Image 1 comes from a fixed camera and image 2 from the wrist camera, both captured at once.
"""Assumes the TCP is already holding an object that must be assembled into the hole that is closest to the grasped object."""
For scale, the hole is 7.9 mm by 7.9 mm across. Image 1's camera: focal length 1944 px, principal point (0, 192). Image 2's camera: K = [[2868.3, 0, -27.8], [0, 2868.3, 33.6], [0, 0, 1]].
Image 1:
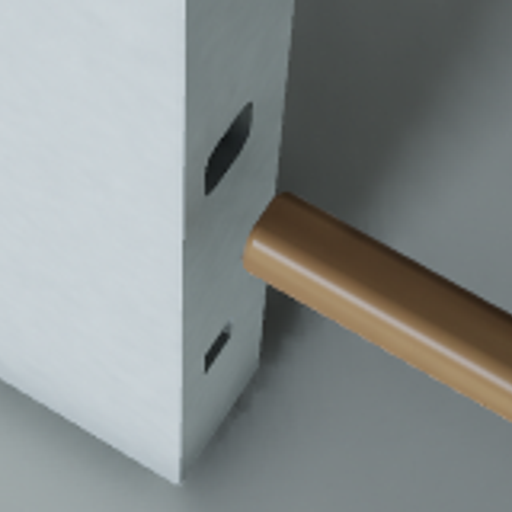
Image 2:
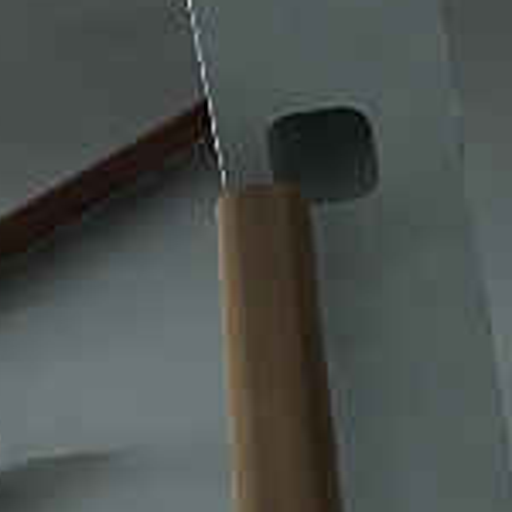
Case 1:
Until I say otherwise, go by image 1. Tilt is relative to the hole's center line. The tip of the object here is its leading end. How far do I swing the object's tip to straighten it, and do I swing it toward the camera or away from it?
4°, away from the camera
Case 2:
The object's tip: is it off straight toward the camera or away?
Toward, by 4°.
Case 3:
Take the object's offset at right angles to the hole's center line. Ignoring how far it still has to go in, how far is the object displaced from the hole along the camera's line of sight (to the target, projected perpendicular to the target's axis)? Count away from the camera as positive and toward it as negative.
-1.0 mm
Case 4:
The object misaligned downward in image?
Yes
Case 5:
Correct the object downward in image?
No
